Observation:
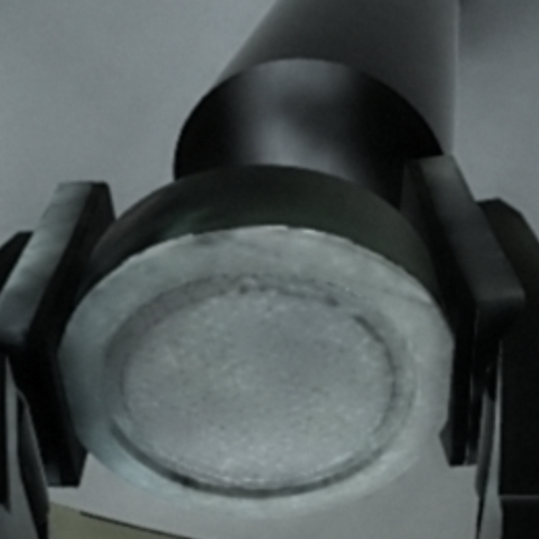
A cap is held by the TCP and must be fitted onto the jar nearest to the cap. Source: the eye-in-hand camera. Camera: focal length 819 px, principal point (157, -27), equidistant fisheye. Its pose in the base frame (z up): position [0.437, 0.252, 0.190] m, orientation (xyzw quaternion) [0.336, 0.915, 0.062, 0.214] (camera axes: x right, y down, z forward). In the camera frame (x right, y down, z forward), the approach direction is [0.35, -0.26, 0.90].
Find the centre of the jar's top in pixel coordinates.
(307, 192)

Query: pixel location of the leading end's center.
(259, 321)

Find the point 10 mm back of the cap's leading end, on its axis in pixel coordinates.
(257, 380)

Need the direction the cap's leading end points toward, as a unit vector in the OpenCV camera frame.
[0.12, -0.25, 0.96]

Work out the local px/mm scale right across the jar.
7.0

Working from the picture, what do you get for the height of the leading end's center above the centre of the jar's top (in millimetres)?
29

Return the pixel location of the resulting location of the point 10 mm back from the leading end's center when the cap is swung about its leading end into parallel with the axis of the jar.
(234, 379)

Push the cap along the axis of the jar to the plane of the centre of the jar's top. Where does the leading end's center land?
(309, 195)

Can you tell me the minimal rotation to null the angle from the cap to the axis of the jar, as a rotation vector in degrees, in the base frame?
[8, 11, 0]

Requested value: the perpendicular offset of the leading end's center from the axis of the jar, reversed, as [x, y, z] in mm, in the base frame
[-0.1, -0.6, 0.0]

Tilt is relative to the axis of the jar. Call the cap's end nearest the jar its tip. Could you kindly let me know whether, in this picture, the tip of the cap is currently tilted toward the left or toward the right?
The tip is tilted toward the left.

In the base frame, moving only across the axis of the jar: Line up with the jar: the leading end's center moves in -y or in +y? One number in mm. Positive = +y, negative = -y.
-1

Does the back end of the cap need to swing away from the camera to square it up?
Yes

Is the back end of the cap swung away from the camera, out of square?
No

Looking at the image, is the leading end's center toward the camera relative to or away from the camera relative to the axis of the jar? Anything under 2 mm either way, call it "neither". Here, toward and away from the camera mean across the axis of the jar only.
neither

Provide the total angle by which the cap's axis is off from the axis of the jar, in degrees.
14
